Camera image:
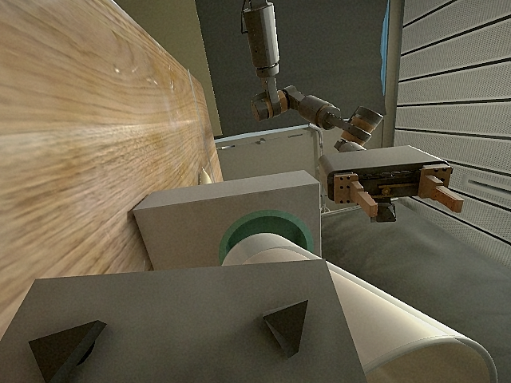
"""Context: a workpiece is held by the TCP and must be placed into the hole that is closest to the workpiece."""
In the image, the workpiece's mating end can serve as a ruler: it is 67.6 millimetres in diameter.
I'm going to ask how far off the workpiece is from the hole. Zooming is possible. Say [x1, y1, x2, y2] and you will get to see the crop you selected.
[190, 210, 350, 370]
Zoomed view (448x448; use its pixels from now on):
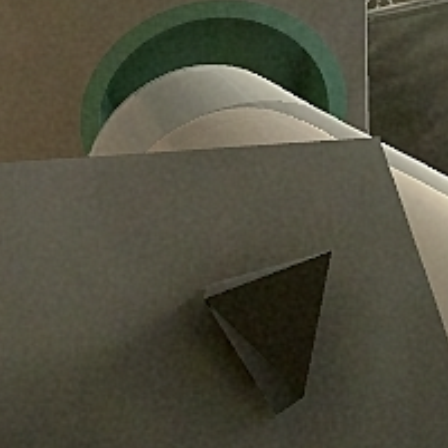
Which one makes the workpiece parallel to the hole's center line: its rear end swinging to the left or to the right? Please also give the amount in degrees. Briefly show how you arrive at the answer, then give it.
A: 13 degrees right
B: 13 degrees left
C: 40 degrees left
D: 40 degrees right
Leading end at (195, 167)
10 mm back along its center line: (208, 189)
If it were straight, that would be at (200, 194)
The difference has a component of 9.3 px to the right
At about 4.04 px/mm, that's 9.3 / 4.04 = 2.3 mm
Its rear end leans asin(2.3 / 10) = 13° that way, so its leading end points to the left
=> B
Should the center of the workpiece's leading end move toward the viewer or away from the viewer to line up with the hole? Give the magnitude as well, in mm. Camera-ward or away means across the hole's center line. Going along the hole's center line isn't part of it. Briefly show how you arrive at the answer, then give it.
Leading end at (195, 167), hole at (215, 120)
Gap along the axis ≈ 21.5 mm
Pushed straight in, it lands at (187, 118)
Its miss has a component of 8.4 px toward the viewer
Scale that way ≈ 2.79 px/mm
Offset = 8.4 / 2.79 = 3.0 mm
=> 3.0 mm away
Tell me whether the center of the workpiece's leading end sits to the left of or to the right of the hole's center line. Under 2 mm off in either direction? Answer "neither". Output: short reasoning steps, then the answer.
Leading end at (195, 167), hole at (215, 120)
Gap along the axis ≈ 21.5 mm
Pushed straight in, it lands at (187, 118)
Its miss has a component of 26.8 px to the left
Scale that way ≈ 3.35 px/mm
Offset = 26.8 / 3.35 = 8.0 mm
=> Left
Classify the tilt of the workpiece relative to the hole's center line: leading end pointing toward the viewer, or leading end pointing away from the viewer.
Away
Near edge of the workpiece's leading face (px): (173, 68)
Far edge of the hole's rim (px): (232, 209)
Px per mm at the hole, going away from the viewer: 2.8
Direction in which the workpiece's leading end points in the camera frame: [-0.30, -0.21, 0.93]
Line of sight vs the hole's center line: 37 degrees
